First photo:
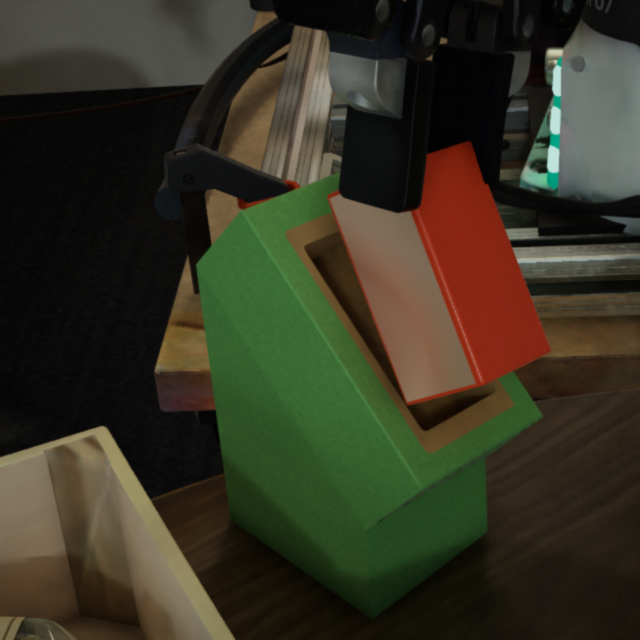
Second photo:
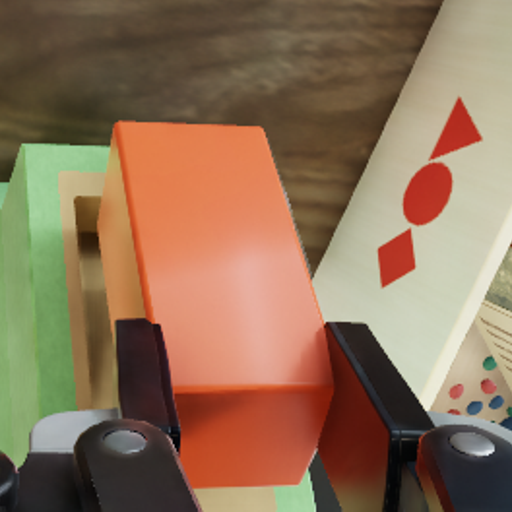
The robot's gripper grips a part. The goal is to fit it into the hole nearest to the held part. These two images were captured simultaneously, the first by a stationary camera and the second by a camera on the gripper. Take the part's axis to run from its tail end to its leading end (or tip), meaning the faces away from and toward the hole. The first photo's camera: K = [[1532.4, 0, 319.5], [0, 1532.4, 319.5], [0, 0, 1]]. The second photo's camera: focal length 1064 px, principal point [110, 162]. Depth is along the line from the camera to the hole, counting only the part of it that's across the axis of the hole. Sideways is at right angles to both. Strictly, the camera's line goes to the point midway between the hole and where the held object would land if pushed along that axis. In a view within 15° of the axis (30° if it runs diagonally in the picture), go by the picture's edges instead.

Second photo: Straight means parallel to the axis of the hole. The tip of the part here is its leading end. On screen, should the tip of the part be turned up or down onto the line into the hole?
up
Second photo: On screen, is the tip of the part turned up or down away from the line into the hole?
down
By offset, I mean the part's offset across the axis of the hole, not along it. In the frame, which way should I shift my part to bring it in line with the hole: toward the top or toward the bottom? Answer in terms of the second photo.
top
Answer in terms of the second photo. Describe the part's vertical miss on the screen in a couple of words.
Too far down
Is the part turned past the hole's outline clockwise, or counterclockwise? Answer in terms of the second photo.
clockwise
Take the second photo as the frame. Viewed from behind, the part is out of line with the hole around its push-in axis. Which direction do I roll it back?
Counterclockwise
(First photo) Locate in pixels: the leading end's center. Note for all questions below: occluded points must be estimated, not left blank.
[401, 286]
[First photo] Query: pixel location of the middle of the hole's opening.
[400, 319]
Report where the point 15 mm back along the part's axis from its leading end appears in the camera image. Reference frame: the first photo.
[439, 273]
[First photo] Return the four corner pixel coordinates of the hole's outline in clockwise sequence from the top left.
[302, 246], [379, 213], [496, 391], [423, 432]
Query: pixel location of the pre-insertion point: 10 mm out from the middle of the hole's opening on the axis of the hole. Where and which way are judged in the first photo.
[419, 302]
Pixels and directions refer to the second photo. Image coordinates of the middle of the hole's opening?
[160, 332]
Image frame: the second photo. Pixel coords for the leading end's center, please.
[188, 344]
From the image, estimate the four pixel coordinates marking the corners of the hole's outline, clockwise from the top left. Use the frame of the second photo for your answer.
[73, 195], [212, 199], [258, 485], [99, 492]
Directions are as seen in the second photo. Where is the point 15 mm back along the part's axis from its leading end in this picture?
[205, 293]
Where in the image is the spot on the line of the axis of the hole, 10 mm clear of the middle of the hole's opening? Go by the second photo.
[175, 313]
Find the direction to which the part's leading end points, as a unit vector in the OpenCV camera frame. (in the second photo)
[-0.15, 0.72, 0.68]
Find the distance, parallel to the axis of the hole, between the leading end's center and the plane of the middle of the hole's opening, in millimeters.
9.8 mm
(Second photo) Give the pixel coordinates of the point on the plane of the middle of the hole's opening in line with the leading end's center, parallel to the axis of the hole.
[174, 362]
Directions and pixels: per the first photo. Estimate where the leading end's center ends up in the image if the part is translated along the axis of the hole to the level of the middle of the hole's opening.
[383, 303]
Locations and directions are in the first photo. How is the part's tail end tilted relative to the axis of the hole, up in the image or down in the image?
down
